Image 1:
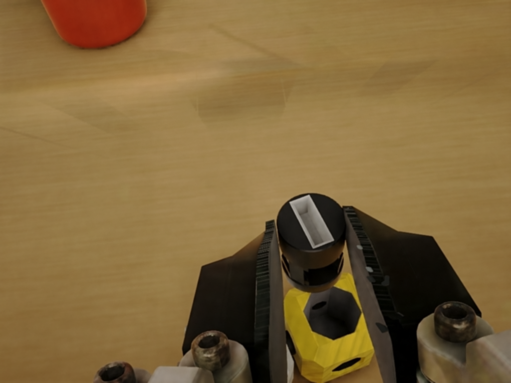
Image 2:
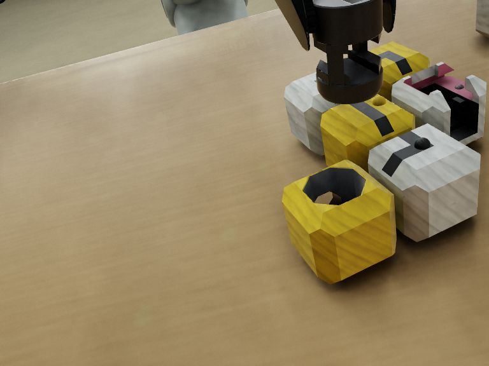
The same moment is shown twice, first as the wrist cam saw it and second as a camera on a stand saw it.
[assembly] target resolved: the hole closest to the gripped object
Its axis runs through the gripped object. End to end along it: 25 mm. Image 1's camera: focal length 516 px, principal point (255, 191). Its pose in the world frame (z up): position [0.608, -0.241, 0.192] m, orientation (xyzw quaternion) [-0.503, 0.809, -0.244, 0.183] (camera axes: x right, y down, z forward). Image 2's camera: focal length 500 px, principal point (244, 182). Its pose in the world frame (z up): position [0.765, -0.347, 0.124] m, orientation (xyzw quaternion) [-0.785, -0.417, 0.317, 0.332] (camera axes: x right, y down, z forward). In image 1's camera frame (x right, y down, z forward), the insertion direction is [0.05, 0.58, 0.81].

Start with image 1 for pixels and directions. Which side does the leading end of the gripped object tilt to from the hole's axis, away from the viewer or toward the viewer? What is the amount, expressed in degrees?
away, 1 degree

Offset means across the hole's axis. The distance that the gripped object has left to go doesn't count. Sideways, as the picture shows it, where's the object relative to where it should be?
Too far left
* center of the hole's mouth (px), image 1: (332, 311)
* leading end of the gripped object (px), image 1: (312, 268)
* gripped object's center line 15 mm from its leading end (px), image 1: (311, 241)
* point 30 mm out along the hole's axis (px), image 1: (339, 269)
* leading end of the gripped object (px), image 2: (349, 91)
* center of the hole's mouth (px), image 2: (334, 185)
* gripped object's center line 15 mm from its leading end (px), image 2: (347, 36)
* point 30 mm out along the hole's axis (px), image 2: (321, 97)
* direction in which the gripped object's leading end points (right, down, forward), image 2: [0.17, 0.80, 0.58]
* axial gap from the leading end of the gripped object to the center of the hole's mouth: 30.4 mm
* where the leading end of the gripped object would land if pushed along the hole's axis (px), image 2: (359, 181)
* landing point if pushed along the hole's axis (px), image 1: (308, 310)
